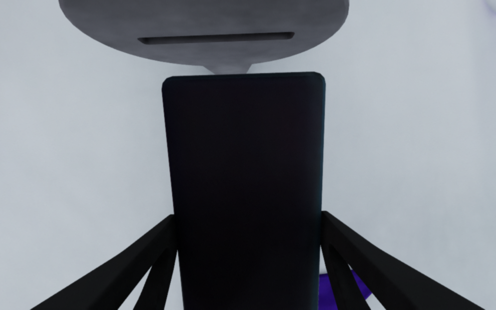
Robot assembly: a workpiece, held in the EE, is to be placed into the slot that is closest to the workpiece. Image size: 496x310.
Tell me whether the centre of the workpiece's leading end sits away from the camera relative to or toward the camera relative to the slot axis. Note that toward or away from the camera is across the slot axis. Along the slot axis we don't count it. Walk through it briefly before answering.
Leading end at [243, 74], slot at [216, 38]
Gap along the axis ≈ 18.6 mm
Pushed straight in, it lands at [241, 29]
Its miss has a component of 8.9 px toward the camera
Scale that way ≈ 0.86 px/mm
Offset = 8.9 / 0.86 = 10.3 mm
Final answer: toward
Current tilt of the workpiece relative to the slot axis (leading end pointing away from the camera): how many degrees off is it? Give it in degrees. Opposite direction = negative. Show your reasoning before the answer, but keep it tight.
If it were straight, the workpiece would be seen about 79° from end-on
It's seen about 81° from end-on
Its rear end leans 81 - 79 = 2° away from the camera, so its leading end points toward the camera
Final answer: -2
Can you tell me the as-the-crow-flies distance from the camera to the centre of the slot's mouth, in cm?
11.3 cm
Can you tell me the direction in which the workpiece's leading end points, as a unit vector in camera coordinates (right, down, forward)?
[-0.03, -0.98, -0.18]
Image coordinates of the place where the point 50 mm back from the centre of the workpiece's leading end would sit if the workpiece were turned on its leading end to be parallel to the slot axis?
[247, 183]
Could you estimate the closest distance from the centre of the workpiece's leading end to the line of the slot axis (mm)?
15.4 mm
